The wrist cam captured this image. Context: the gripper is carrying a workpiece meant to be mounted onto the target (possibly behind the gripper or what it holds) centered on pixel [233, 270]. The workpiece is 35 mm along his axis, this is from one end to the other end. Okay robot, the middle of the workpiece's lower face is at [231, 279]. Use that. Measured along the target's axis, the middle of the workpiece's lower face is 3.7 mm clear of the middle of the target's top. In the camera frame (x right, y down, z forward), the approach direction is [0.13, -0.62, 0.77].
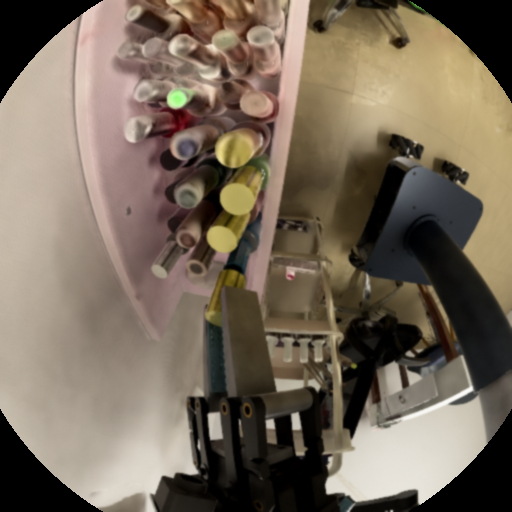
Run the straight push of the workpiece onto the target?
No. Tilt the workpiece's tail end 3° closer to the camera, pivoting on its leading end. Shift the workpiece 5.3 mm closer to the camera. Then slide it straight on.
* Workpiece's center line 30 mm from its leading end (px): [222, 313]
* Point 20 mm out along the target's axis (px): [227, 291]
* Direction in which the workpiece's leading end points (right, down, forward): [0.13, -0.66, 0.73]
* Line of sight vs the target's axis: 45°
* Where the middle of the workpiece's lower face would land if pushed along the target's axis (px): [232, 275]
